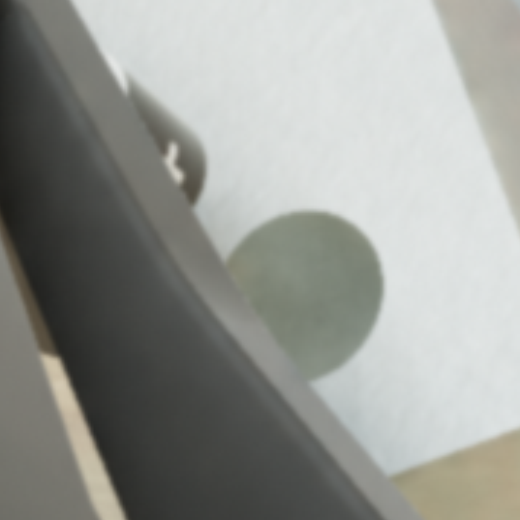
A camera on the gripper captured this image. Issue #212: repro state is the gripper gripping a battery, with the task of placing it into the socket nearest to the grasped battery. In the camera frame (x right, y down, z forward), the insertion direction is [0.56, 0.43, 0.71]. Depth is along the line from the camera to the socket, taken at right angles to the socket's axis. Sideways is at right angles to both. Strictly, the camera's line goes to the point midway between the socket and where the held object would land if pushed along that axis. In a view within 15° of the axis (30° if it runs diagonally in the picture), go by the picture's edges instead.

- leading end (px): (156, 194)
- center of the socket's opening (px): (296, 295)
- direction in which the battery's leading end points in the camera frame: [0.63, 0.50, 0.60]
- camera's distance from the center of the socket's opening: 13.9 cm
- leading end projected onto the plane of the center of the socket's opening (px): (206, 235)
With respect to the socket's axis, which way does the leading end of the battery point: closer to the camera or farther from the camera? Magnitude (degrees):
8 degrees closer
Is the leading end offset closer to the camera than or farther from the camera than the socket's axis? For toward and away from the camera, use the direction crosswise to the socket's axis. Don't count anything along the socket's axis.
farther
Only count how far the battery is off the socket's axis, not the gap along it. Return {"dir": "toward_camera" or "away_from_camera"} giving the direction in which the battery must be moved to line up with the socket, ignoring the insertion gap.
{"dir": "toward_camera"}
